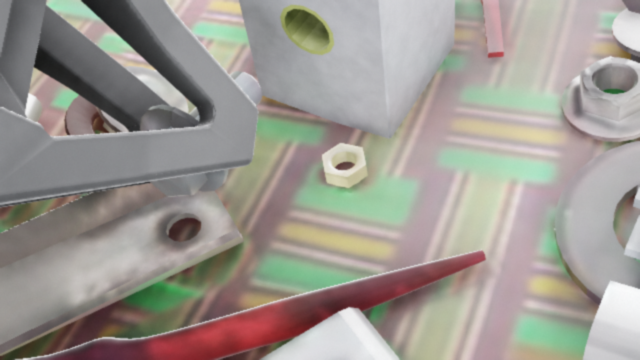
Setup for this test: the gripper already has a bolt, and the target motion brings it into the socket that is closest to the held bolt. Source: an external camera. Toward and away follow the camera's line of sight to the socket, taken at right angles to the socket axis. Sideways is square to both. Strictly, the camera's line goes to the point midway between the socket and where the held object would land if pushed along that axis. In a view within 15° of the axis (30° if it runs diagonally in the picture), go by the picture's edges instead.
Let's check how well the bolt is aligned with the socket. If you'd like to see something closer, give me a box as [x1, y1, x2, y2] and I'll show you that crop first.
[200, 0, 390, 190]
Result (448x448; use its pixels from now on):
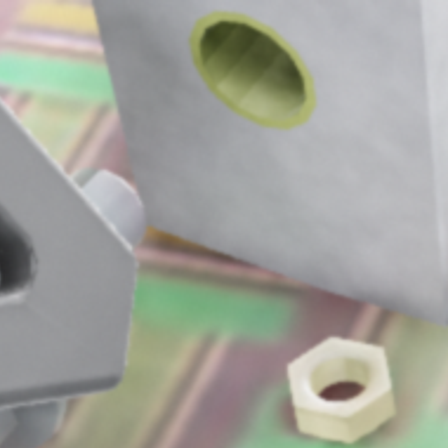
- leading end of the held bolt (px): [113, 201]
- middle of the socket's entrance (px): [252, 71]
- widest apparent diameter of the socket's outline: 123 px
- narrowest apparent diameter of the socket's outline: 74 px
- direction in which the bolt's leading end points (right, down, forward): [0.51, -0.63, 0.59]
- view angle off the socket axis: 53°
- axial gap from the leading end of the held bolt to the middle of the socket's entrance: 21 mm
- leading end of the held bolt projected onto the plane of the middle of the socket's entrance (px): [215, 80]
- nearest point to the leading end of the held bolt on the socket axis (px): [149, 194]
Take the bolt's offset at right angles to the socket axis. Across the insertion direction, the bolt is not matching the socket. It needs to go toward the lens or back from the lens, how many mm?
Toward the lens, 6 mm.
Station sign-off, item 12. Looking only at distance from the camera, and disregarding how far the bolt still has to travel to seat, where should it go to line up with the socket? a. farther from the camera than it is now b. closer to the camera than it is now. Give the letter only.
b
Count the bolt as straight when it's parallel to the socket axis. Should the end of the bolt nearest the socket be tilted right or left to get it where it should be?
left
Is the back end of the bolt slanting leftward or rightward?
It slants leftward.
